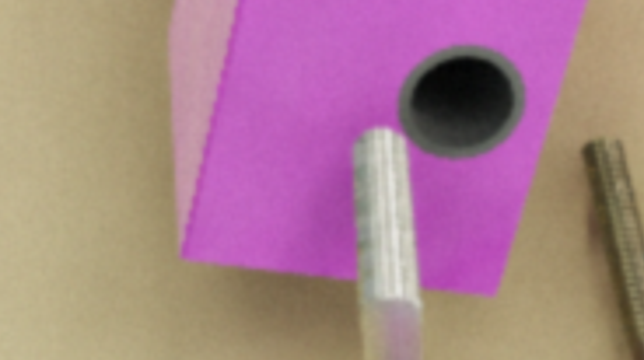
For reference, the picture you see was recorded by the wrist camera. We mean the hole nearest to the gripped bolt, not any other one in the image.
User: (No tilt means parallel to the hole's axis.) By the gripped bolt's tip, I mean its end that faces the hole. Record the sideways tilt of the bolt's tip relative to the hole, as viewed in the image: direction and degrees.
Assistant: Right, 6°
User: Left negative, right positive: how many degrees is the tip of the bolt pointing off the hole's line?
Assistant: 6°
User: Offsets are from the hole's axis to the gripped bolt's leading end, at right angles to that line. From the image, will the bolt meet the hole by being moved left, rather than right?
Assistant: No
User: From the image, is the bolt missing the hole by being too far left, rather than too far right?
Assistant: Yes
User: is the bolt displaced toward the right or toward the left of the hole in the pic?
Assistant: toward the left
